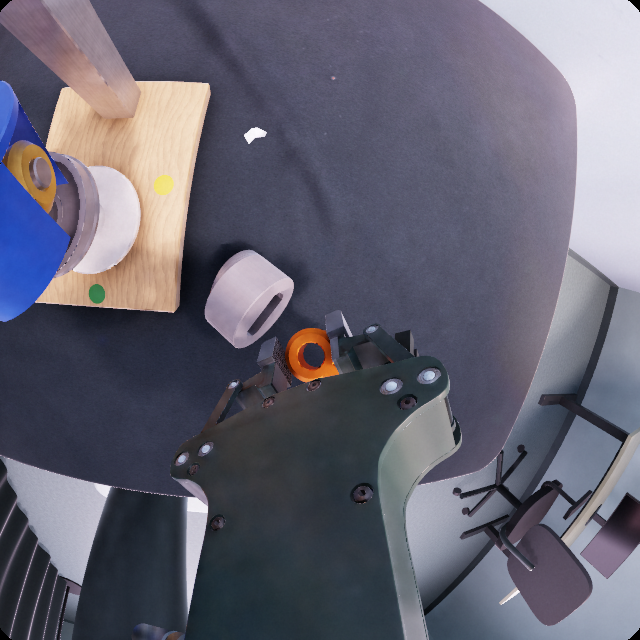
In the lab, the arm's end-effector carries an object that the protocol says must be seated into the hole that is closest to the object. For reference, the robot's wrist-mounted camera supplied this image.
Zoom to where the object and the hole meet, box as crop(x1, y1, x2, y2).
crop(210, 270, 350, 410)
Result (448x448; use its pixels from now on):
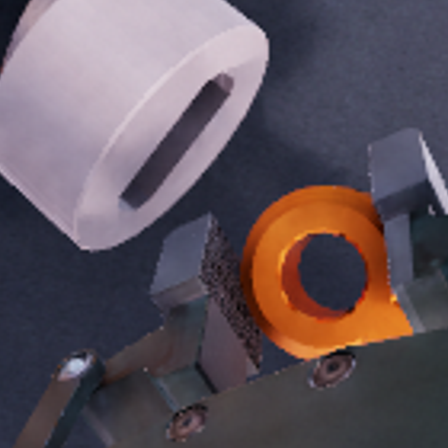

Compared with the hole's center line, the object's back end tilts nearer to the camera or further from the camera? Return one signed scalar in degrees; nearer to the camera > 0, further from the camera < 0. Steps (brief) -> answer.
If it were straight, the object would be seen about 78° from end-on
It's seen about 79° from end-on
Its back end leans 79 - 78 = 1° further from the camera, so its leading end points nearer to the camera
=> -1

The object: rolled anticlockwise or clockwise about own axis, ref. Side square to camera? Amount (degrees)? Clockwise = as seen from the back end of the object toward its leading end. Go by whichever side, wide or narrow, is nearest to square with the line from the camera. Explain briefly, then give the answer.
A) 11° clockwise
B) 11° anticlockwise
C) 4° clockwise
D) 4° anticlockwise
Across its leading end, its midline runs from [240, 250] to [287, 187]
Square to the camera, that would run from [239, 250] to [289, 188]
So it's rolled about 11° anticlockwise
=> B

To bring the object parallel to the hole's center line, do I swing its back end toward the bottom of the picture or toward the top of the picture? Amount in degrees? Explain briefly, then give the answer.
Leading end at [264, 219]
20 mm back along its center line: [367, 301]
If it were straight, that would be at [366, 303]
The difference has a component of 2.2 px toward the top of the picture
At about 6.72 px/mm, that's 2.2 / 6.72 = 0.3 mm
Its back end leans asin(0.3 / 20) = 1° that way, so its leading end points toward the bottom of the picture
=> Down, 1°

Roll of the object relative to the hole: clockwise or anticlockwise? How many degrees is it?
Anticlockwise, 3°
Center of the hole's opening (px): [176, 143]
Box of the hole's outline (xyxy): [117, 73, 235, 210]
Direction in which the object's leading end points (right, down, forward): [-0.78, -0.60, 0.16]
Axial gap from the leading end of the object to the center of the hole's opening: 19.0 mm
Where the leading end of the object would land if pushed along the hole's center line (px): [173, 143]
